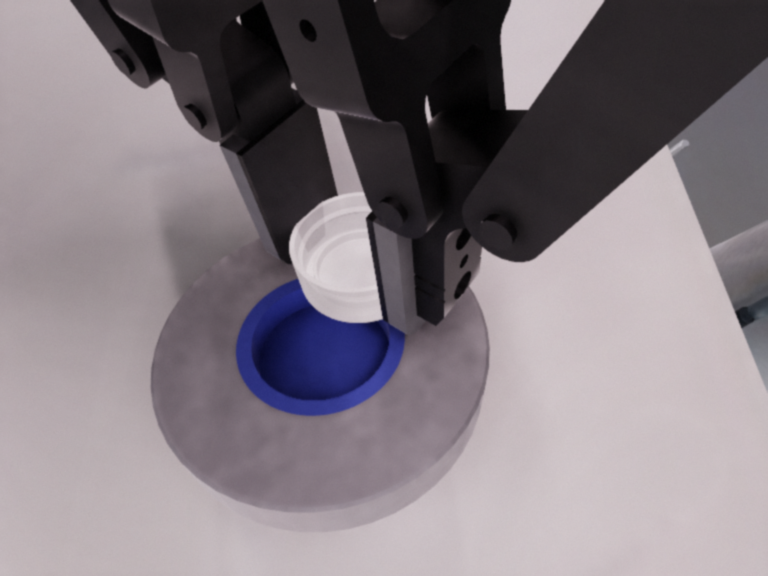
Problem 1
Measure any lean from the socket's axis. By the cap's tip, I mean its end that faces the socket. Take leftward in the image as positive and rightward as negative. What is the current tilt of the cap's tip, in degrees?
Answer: -2°
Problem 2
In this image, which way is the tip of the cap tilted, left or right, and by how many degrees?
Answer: Right, 2 degrees
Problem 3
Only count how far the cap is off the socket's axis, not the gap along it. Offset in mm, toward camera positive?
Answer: -15.8 mm
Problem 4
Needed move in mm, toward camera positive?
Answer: 15.8 mm
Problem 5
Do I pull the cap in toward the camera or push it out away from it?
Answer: Pull it in toward the camera, 15.8 mm.
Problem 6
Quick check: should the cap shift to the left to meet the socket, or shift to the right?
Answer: It should shift to the left.
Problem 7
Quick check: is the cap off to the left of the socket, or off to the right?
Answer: It's off to the right.
